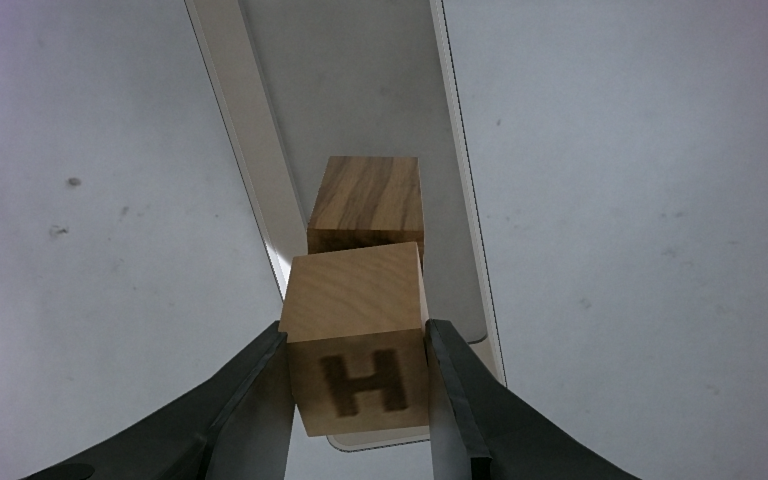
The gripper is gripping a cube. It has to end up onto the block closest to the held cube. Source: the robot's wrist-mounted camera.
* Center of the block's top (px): (365, 281)
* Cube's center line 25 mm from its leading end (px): (361, 371)
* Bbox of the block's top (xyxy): [305, 228, 425, 331]
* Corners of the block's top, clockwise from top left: (305, 228), (425, 230), (421, 331), (310, 329)
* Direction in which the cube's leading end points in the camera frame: [0.01, -0.58, 0.82]
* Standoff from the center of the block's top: 6 mm
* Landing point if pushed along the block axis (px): (366, 284)
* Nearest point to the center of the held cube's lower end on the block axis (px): (364, 293)
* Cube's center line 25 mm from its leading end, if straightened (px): (359, 355)
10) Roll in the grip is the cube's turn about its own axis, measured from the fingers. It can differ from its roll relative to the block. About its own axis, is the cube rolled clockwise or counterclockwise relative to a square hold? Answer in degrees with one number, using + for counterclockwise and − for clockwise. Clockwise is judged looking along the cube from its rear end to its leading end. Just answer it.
9
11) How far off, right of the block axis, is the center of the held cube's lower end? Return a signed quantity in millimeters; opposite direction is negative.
0
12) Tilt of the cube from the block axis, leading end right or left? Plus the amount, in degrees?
Left, 2°
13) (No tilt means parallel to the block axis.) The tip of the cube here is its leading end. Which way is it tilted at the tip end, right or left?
left
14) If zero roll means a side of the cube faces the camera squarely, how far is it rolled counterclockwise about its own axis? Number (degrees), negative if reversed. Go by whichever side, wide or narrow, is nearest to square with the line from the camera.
12
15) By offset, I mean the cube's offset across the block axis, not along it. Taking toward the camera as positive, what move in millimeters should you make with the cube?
1 mm
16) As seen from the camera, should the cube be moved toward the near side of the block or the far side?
near
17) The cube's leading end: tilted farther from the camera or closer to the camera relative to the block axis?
Closer
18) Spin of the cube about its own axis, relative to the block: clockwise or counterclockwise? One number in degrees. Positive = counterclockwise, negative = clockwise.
9
